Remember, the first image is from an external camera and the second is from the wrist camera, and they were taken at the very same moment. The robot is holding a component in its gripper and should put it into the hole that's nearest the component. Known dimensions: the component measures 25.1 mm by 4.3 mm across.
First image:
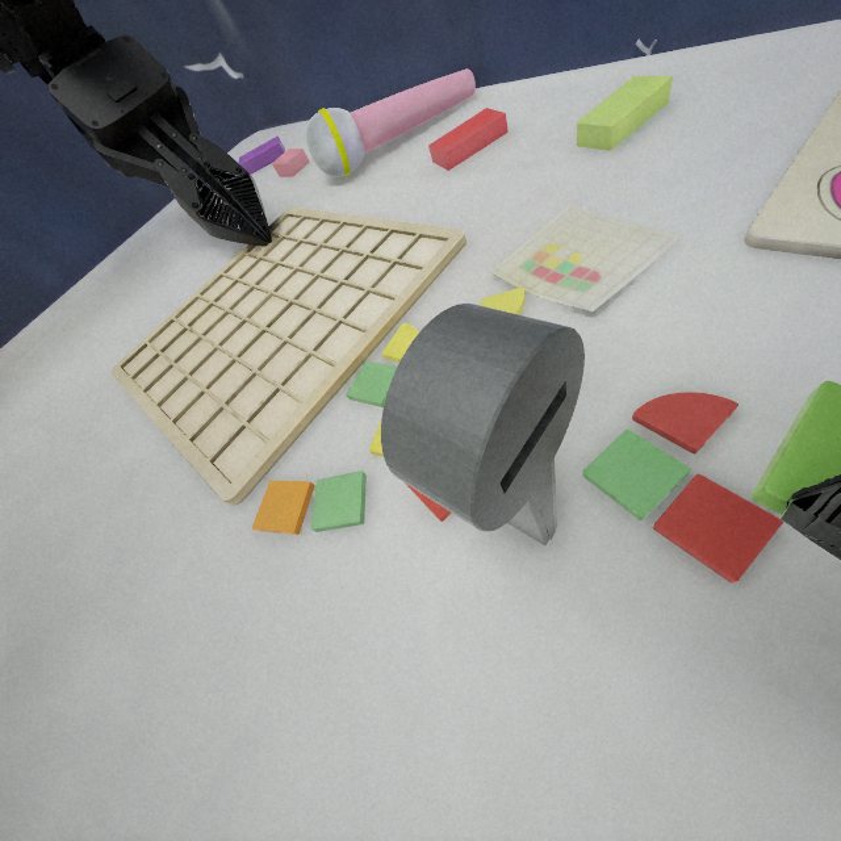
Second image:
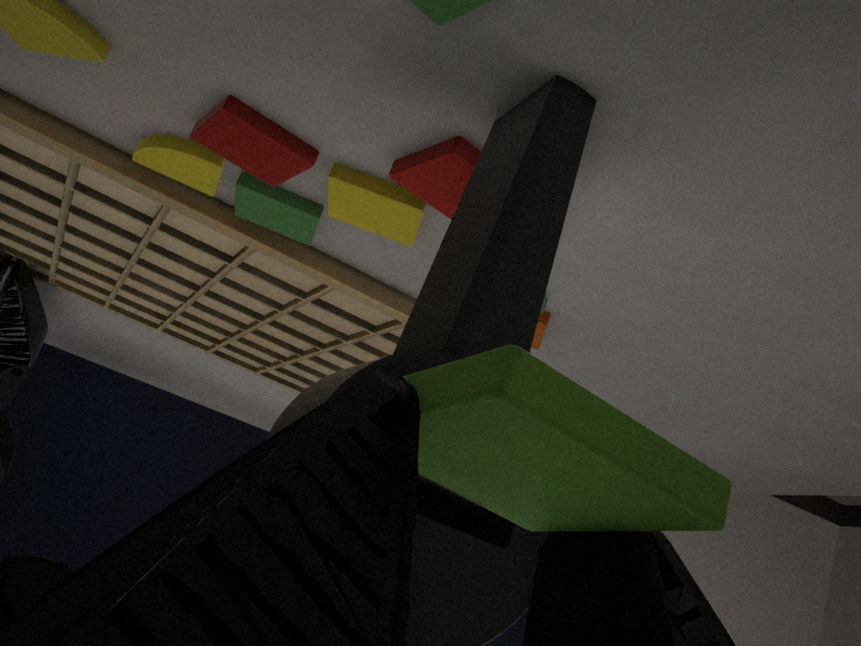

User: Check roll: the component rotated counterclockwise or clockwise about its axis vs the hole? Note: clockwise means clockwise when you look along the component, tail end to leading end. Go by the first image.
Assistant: clockwise
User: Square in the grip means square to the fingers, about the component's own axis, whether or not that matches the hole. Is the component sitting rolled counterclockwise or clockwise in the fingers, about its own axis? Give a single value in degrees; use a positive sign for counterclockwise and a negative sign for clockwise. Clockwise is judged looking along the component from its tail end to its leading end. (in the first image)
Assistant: 0
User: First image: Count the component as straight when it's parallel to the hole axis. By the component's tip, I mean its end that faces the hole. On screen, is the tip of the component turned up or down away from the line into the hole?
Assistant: up
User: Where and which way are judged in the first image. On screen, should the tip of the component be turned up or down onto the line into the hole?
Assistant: down
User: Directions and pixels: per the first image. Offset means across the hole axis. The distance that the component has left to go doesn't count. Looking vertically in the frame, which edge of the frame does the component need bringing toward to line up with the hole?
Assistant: The bottom edge
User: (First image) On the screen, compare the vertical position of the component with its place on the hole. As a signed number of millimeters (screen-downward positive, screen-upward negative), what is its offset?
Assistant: -15.5 mm
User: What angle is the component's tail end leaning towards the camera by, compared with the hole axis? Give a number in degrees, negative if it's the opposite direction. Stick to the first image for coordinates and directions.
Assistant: -3
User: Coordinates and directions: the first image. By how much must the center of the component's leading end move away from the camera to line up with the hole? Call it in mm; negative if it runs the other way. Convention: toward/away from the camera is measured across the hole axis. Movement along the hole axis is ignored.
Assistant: -7.9
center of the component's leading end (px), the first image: [788, 437]
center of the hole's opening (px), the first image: [535, 436]
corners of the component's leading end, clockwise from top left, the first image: [809, 392], [826, 378], [762, 489], [747, 498]
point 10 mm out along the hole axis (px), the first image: [583, 456]
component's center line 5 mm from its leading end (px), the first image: [825, 453]
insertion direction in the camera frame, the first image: [-0.75, -0.37, 0.55]
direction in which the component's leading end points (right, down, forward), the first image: [-0.72, -0.50, 0.48]
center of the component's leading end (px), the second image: [444, 465]
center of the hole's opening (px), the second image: [439, 500]
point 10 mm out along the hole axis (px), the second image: [470, 503]
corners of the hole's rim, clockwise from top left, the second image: [367, 447], [518, 511], [506, 549], [352, 487]
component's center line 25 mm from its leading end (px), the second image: [624, 443]
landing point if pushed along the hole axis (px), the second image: [332, 463]
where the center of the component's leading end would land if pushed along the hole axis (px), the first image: [574, 371]
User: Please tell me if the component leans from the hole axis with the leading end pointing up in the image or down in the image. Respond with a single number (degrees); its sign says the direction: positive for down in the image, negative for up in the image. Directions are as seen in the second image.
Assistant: +5
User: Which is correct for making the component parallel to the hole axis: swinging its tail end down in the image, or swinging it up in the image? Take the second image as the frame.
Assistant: down
